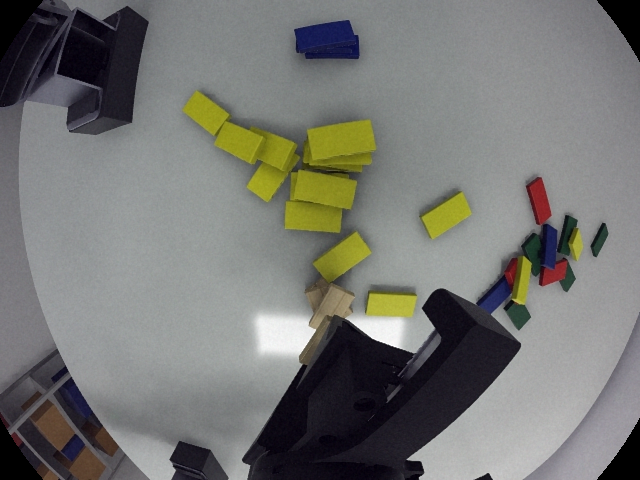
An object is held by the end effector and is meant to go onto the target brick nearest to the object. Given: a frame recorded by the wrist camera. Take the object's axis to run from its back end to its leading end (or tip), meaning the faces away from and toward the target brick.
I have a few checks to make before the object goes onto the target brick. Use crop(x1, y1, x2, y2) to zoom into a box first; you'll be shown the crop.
crop(250, 280, 390, 420)
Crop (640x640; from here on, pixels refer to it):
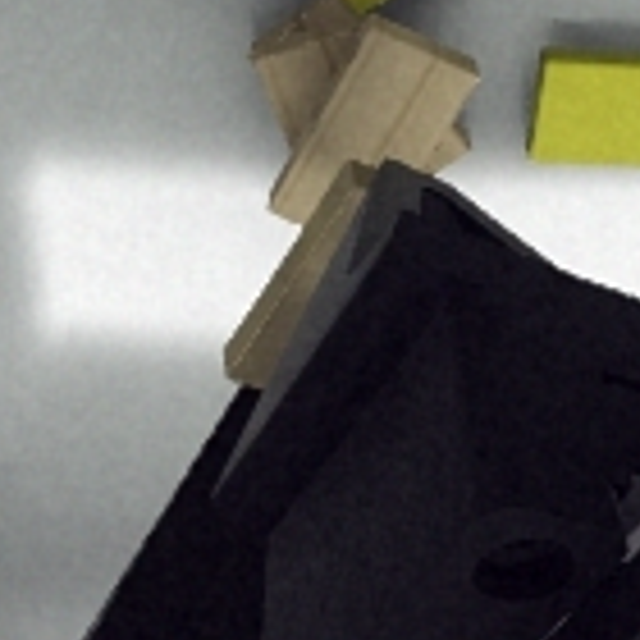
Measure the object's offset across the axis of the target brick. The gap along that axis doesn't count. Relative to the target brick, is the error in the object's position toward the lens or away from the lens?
Away from the lens
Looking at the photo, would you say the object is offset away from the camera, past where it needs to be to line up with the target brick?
Yes
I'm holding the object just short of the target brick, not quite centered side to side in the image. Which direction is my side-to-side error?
Leftward.
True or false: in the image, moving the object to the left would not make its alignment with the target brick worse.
False
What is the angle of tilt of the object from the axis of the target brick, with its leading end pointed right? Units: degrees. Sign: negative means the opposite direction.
-10.2
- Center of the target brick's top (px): (370, 148)
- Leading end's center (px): (342, 277)
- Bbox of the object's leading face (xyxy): [220, 155, 470, 380]
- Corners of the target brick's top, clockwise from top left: (369, 25), (483, 76), (370, 257), (263, 213)
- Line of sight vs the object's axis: 42.5°
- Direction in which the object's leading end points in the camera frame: [-0.14, -0.32, 0.94]
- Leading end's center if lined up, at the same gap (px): (370, 249)
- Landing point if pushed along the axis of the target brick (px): (345, 174)
